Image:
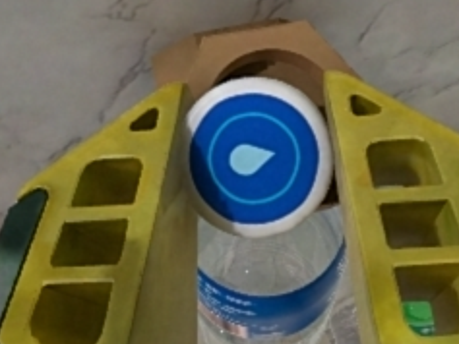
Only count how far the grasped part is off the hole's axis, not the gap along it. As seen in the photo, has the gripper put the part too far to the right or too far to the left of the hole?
It has put it too far to the left.

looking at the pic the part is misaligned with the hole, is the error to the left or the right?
to the left

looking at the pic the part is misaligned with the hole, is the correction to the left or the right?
to the right

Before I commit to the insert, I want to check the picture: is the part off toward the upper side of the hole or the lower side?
It's off toward the lower side in the picture.

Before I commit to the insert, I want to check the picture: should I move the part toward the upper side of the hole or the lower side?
Move it toward the upper side in the picture.

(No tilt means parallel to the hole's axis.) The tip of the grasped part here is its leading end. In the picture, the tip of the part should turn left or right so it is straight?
left

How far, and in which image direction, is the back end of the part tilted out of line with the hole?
8° to the left

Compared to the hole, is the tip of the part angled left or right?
Right.

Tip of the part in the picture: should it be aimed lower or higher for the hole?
lower

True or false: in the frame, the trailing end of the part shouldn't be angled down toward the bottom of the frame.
True

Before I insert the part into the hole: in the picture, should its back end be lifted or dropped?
Lifted
